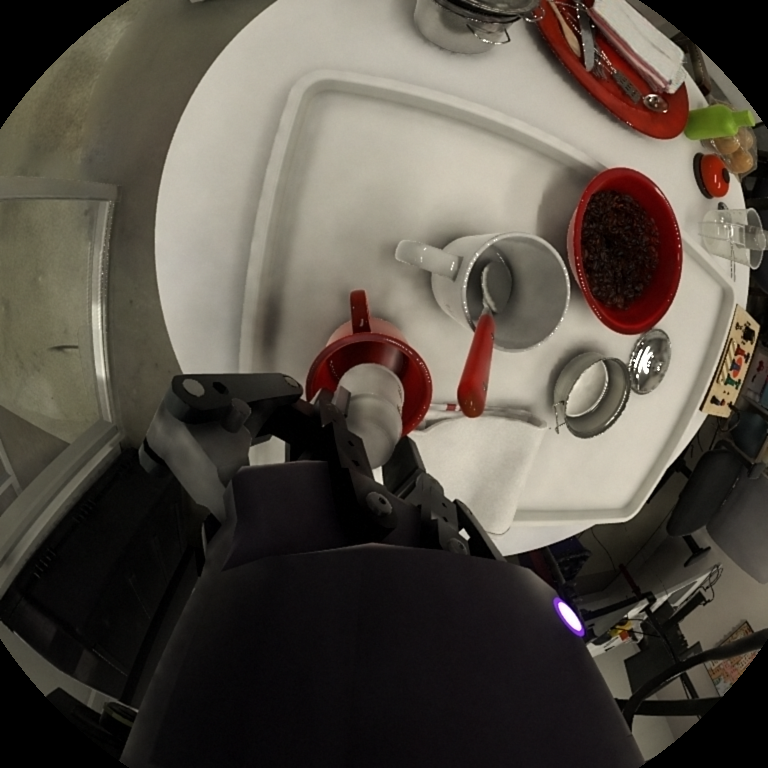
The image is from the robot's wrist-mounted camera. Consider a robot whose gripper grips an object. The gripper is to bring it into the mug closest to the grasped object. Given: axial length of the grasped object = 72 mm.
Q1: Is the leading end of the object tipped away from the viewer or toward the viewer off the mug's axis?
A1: away
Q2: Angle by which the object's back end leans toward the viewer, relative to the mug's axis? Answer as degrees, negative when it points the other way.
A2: 5.2
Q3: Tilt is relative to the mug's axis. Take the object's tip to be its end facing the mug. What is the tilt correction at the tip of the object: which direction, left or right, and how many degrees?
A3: Left, 3.2°
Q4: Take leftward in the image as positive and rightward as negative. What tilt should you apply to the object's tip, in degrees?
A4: 3.2°
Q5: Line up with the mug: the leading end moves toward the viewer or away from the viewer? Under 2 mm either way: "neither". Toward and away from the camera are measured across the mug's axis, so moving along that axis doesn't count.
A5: away
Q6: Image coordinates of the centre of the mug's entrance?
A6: (369, 396)
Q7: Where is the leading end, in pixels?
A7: (370, 395)
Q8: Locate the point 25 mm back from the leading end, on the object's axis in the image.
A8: (368, 410)
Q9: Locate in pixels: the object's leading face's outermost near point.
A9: (369, 362)
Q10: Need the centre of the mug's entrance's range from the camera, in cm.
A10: 22.7 cm
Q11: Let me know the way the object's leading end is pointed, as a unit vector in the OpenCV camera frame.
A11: [0.00, -0.32, 0.95]
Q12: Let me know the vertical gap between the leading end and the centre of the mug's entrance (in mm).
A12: 10.3
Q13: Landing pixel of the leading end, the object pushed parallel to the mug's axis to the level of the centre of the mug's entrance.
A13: (370, 389)
